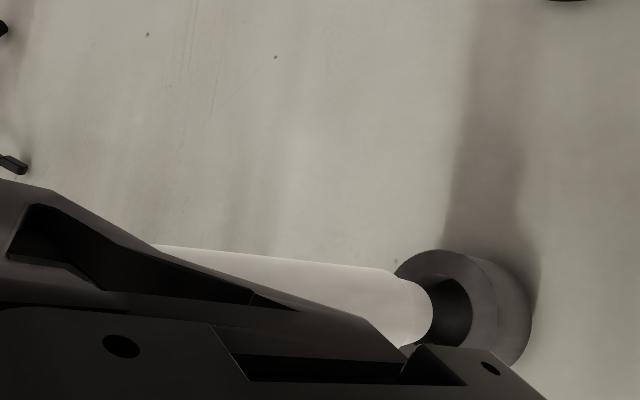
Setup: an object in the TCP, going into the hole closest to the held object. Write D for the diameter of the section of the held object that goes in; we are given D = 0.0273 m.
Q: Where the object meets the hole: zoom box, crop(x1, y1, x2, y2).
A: crop(310, 170, 540, 400)
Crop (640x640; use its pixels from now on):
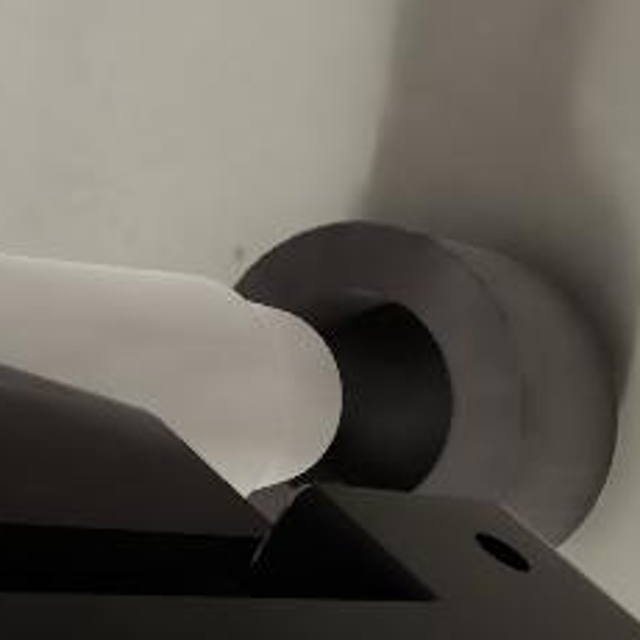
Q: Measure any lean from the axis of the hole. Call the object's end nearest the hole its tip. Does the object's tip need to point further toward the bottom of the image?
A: Yes
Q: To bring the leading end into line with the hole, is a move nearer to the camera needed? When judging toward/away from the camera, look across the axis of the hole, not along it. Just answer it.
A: yes
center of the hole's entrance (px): [349, 399]
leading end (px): [267, 394]
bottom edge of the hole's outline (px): [341, 511]
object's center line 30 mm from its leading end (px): [151, 396]
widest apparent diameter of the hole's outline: 222 px
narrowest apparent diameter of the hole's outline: 198 px
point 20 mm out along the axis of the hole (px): [282, 393]
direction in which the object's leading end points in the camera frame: [0.60, 0.13, 0.79]
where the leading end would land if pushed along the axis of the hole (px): [313, 398]
